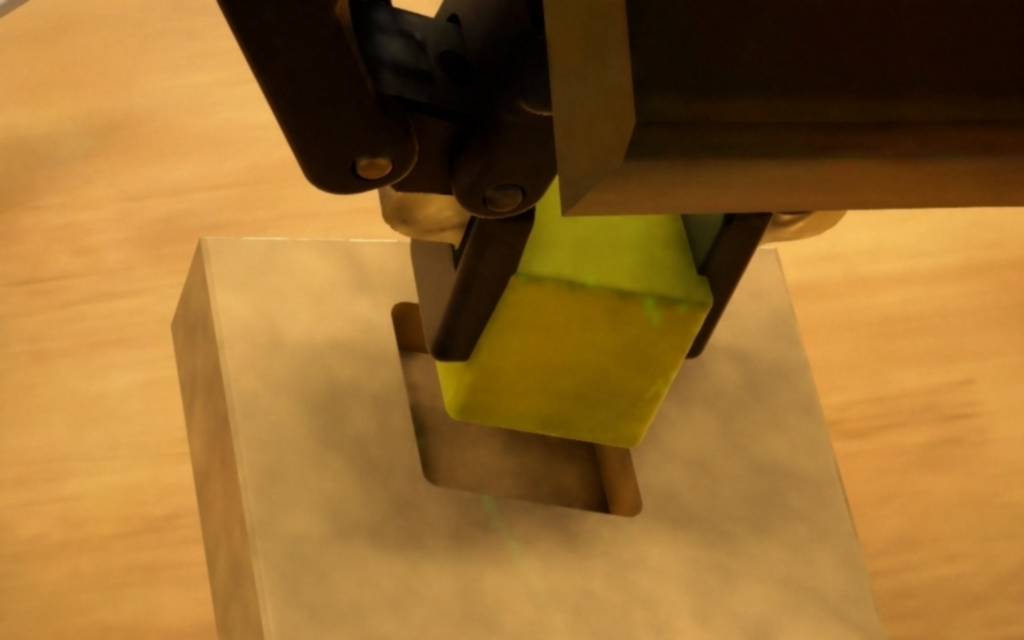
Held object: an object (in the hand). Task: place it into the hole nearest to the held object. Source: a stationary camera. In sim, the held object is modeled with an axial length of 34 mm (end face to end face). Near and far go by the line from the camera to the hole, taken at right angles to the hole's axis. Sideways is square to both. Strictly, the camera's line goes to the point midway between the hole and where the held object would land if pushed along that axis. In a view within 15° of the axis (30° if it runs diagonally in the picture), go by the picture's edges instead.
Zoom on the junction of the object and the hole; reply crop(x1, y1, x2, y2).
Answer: crop(240, 80, 780, 620)
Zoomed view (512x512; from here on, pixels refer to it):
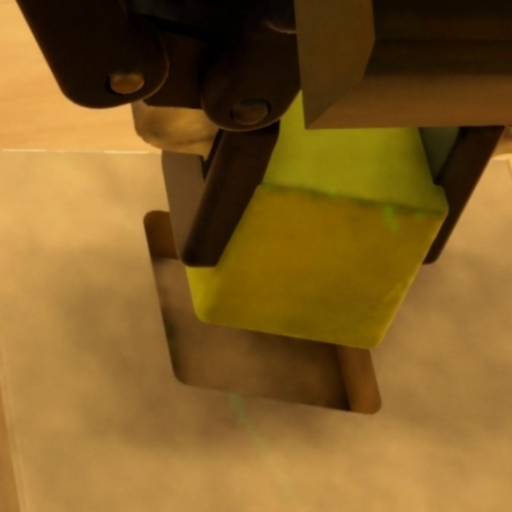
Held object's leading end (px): [271, 260]
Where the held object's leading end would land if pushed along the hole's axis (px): [255, 292]
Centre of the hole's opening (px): [261, 311]
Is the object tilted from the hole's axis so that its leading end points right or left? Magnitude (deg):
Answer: Right, 1°
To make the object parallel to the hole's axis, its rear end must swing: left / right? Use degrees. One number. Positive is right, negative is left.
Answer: 1
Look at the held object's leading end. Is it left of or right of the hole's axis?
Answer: Left
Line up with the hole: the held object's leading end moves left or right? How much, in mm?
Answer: Right, 2.0 mm
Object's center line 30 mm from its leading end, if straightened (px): [329, 139]
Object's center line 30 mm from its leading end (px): [326, 137]
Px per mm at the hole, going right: 6.6
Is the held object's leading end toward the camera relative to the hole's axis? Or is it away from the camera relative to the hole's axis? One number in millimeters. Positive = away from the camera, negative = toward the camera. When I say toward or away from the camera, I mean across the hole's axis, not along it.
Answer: 2.8
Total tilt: 1°
